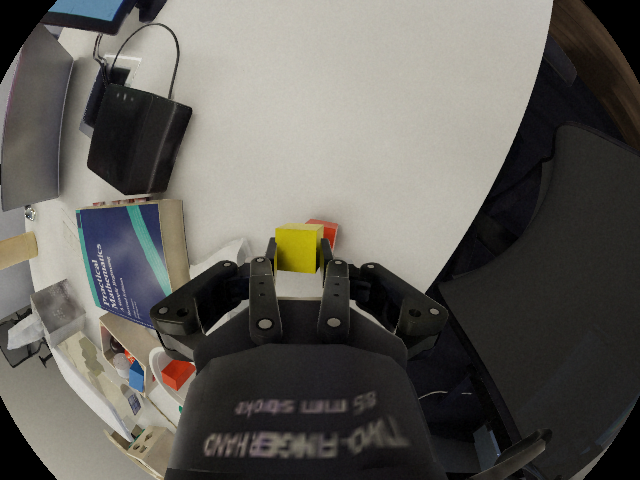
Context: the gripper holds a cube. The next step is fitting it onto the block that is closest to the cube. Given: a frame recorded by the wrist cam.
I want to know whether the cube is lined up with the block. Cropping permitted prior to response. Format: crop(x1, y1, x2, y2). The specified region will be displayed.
crop(250, 190, 350, 290)
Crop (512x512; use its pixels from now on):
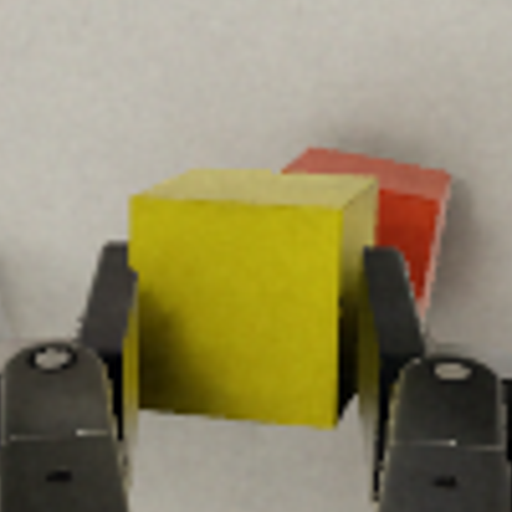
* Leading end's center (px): (281, 267)
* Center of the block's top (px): (343, 264)
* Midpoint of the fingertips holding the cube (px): (251, 310)
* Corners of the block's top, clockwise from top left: (275, 169), (440, 201), (410, 358), (252, 324)
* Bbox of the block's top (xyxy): [252, 169, 440, 358]
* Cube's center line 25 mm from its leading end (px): (240, 305)
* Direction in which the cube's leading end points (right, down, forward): [0.17, -0.20, 0.97]
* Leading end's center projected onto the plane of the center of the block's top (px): (319, 226)
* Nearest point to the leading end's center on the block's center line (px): (310, 311)

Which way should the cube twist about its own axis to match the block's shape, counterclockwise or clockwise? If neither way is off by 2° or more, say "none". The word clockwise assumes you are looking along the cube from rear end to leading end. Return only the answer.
Clockwise

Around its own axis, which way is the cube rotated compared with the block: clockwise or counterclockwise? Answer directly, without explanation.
Counterclockwise

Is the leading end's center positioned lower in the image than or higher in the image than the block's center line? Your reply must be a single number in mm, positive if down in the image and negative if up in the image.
-7

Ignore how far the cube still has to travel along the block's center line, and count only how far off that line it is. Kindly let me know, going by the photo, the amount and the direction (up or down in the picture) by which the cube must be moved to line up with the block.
Down, 7 mm

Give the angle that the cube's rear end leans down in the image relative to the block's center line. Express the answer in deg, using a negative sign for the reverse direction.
-2

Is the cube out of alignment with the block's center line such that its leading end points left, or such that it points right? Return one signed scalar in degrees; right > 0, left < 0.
0
